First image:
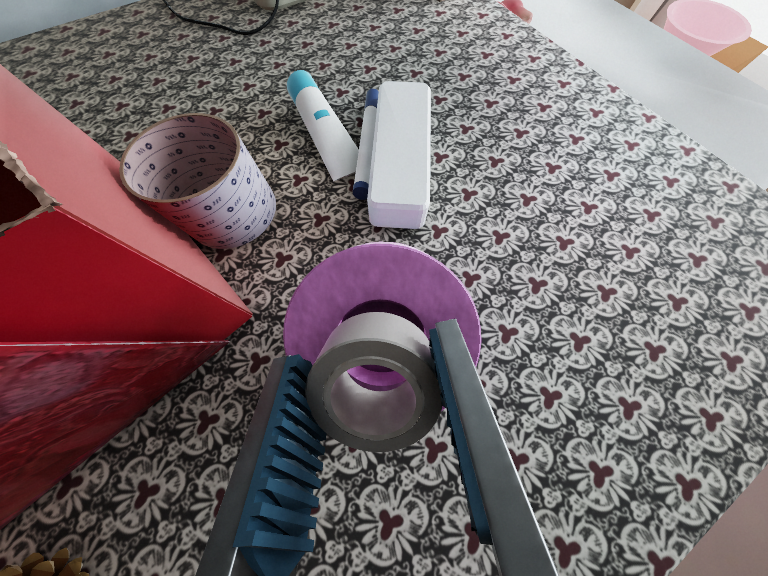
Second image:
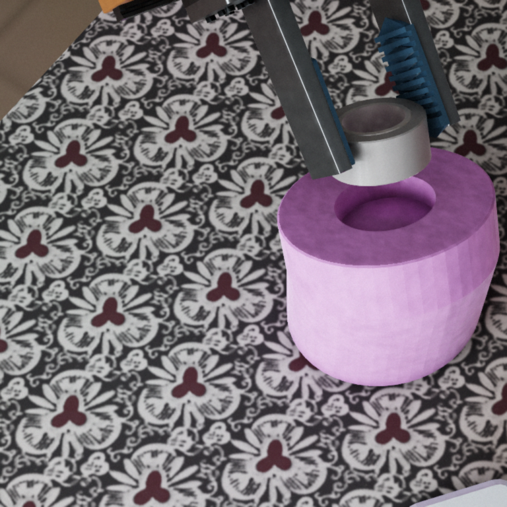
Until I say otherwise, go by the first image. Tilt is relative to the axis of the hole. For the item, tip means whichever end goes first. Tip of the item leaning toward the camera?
Yes
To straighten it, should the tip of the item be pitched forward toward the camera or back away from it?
The tip should be pitched back away from the camera.
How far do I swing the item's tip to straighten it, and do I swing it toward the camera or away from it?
5°, away from the camera
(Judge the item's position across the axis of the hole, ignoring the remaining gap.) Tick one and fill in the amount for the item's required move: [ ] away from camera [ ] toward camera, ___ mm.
Away from camera, 1.9 mm
